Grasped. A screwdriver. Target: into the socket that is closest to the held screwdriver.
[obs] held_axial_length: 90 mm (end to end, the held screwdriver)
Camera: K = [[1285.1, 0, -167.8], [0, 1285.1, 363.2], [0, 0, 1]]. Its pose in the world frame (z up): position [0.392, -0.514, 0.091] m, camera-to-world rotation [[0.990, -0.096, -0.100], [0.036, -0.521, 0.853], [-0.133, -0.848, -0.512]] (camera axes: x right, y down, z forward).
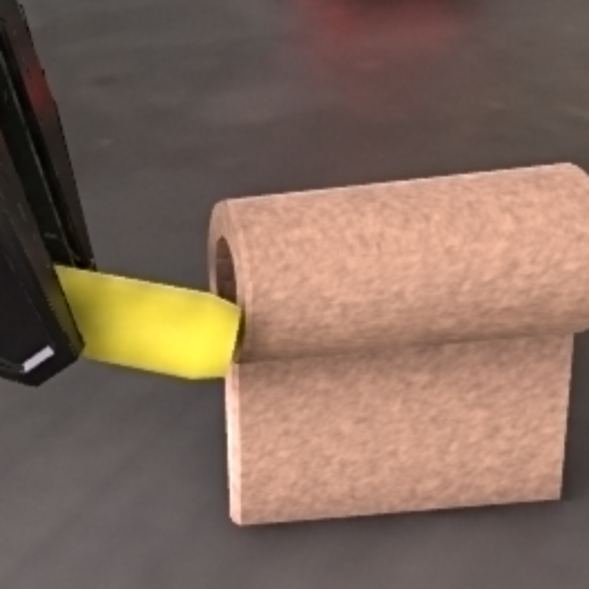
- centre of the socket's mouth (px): (225, 282)
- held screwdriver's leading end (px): (233, 342)
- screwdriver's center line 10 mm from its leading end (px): (127, 322)
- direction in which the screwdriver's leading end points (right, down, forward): [0.95, 0.20, -0.24]
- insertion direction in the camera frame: [0.99, -0.10, -0.10]
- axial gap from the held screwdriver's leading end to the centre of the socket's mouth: 1 mm
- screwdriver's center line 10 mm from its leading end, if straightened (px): (127, 352)

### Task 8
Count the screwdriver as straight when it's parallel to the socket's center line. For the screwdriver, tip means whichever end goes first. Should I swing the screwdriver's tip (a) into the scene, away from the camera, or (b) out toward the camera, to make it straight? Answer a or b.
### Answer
a

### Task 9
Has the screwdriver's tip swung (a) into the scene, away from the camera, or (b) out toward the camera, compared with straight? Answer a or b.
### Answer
b

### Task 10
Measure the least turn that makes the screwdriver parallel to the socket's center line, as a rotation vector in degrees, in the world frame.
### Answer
[0, -10, 16]

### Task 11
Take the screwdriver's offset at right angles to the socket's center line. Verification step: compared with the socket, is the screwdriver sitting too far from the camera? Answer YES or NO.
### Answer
NO

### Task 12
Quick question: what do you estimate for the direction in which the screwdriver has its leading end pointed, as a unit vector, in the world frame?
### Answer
[0.95, -0.28, -0.17]

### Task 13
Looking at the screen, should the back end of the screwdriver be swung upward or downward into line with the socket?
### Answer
downward

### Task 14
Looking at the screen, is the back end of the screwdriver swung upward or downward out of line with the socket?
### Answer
upward

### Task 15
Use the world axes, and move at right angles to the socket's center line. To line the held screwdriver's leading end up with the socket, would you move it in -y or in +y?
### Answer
+y

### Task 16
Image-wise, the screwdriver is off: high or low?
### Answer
Low

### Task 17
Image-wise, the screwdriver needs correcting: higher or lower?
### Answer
Higher

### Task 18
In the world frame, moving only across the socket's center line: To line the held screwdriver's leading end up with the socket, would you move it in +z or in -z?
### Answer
+z

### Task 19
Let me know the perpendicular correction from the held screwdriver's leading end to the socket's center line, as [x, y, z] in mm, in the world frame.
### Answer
[0.0, 9.2, 1.4]
